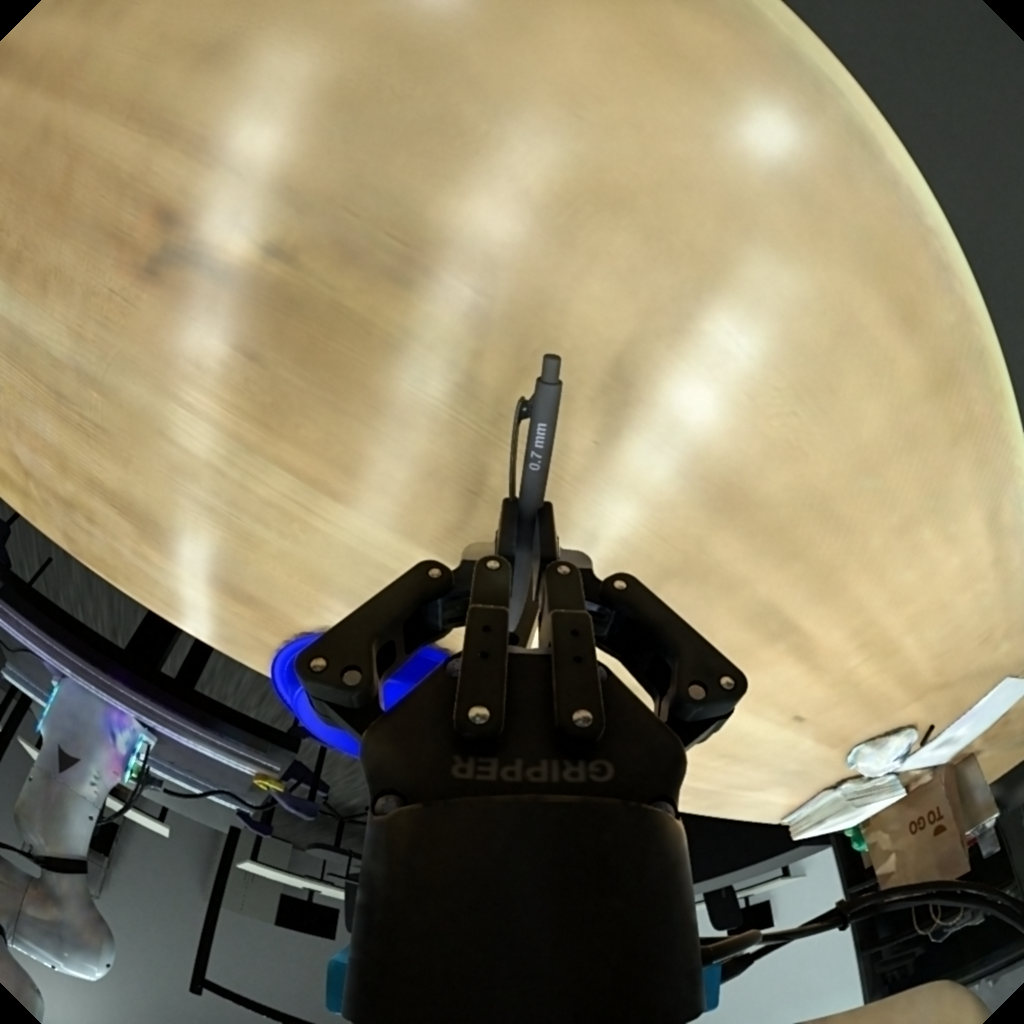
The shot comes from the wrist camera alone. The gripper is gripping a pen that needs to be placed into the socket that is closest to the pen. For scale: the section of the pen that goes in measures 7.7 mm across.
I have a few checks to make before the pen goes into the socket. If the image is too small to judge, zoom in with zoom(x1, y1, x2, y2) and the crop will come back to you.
zoom(460, 570, 560, 670)
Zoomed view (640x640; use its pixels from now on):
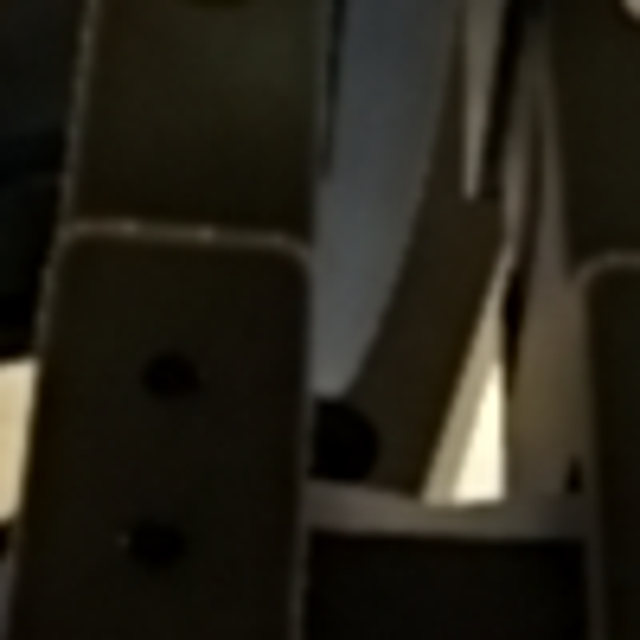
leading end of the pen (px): (324, 377)
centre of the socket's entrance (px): (318, 444)
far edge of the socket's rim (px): (324, 396)
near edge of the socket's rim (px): (311, 492)
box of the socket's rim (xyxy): [256, 396, 380, 493]
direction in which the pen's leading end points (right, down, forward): [-0.09, 0.81, 0.58]
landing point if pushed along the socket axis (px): (315, 438)
